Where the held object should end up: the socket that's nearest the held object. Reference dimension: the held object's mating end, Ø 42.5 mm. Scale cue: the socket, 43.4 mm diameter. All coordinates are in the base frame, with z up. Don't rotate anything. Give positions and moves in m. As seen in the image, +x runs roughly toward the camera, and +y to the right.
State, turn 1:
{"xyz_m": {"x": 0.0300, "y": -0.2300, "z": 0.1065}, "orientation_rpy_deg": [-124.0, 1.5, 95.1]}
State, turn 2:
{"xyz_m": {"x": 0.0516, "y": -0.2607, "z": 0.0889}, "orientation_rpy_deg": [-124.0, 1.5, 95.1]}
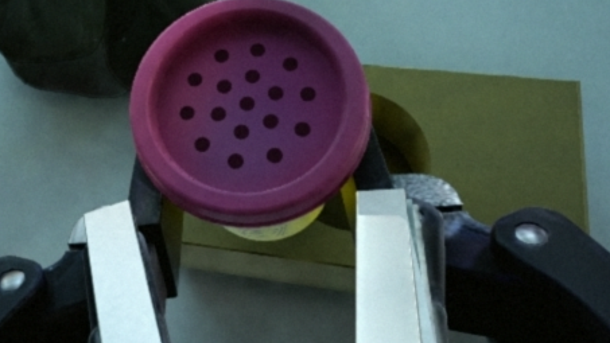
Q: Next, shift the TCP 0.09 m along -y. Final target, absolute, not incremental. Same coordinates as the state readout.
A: {"x": 0.0516, "y": -0.3507, "z": 0.0889}

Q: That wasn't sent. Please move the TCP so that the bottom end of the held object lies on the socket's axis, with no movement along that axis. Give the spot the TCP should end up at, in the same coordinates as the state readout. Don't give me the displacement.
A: {"x": 0.0429, "y": -0.2351, "z": 0.0889}
